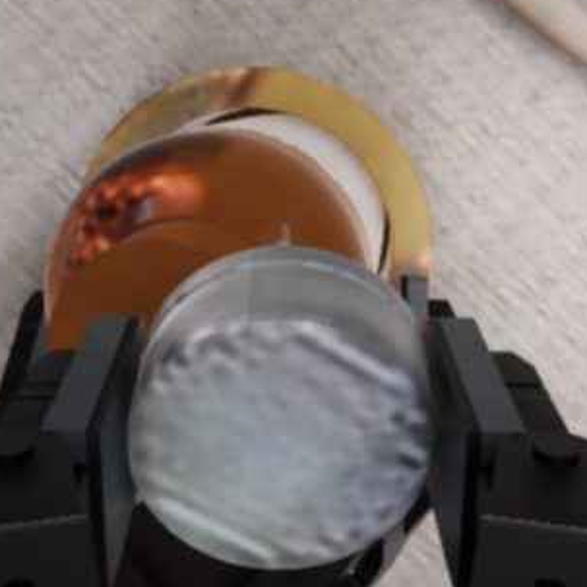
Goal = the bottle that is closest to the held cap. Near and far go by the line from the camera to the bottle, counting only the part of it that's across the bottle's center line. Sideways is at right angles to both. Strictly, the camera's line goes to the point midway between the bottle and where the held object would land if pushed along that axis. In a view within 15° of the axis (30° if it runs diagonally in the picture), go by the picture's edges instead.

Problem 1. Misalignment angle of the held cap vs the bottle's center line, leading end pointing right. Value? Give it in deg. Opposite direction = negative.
-13
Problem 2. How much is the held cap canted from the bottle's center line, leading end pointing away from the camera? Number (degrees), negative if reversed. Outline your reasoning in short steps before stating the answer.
Leading end at (284, 373)
10 mm back along its center line: (284, 413)
If it were straight, that would be at (278, 392)
The difference has a component of 15.8 px farther from the camera
At about 7.23 px/mm, that's 15.8 / 7.23 = 2.2 mm
Its tail end leans asin(2.2 / 10) = 13° that way, so its leading end points closer to the camera
Answer: -13
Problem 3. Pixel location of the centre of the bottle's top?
(155, 348)
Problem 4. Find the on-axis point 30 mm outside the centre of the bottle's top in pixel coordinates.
(108, 401)
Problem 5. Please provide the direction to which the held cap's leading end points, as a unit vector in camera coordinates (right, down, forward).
[-0.03, -0.43, 0.90]
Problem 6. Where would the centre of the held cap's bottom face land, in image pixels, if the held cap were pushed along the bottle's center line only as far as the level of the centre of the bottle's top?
(291, 354)
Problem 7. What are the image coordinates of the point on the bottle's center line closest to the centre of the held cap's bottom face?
(139, 367)
